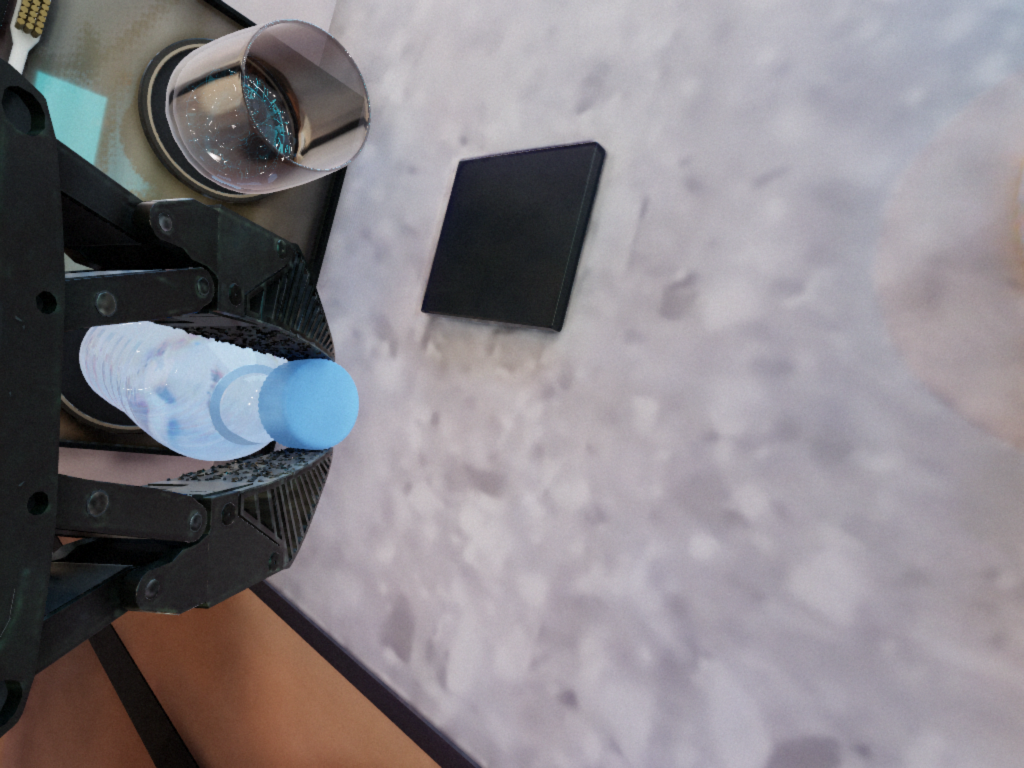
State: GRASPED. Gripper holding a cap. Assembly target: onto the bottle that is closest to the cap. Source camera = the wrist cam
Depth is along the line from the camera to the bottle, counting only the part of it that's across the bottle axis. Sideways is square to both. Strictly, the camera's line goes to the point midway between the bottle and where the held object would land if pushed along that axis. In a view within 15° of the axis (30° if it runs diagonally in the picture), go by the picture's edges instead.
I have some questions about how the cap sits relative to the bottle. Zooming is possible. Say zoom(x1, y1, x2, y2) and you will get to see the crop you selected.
zoom(180, 300, 370, 490)
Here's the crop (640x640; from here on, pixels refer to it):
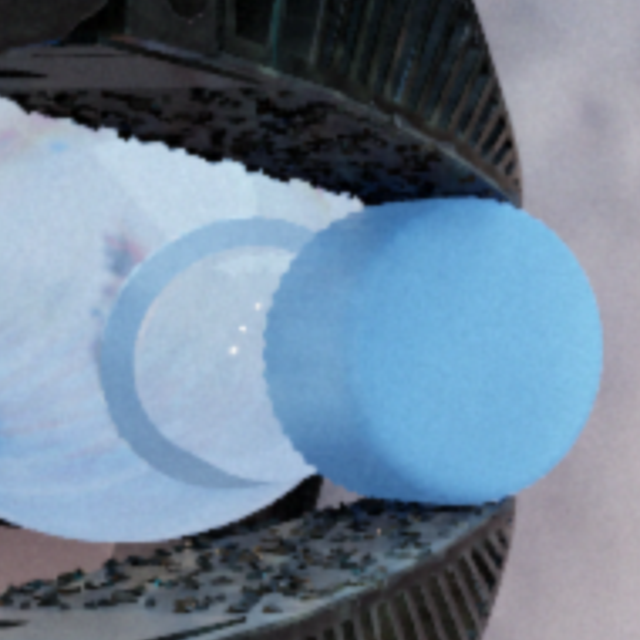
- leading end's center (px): (401, 350)
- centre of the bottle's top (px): (288, 371)
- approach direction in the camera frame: [-0.74, -0.16, 0.66]
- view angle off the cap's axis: 34°
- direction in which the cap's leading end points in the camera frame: [-0.82, 0.02, 0.57]
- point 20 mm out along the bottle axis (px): (374, 407)
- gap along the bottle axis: 25.5 mm
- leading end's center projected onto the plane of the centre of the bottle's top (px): (290, 309)
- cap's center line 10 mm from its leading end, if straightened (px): (451, 369)
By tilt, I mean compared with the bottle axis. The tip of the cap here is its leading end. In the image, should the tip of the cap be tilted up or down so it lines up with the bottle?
up
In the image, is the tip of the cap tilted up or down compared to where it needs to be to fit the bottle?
down
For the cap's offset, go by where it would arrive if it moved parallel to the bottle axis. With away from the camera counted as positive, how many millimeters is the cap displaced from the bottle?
-3.0 mm
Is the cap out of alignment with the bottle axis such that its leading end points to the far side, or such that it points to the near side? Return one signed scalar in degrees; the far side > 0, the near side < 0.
-2
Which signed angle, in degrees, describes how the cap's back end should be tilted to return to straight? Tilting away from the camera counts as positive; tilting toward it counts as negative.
-2°
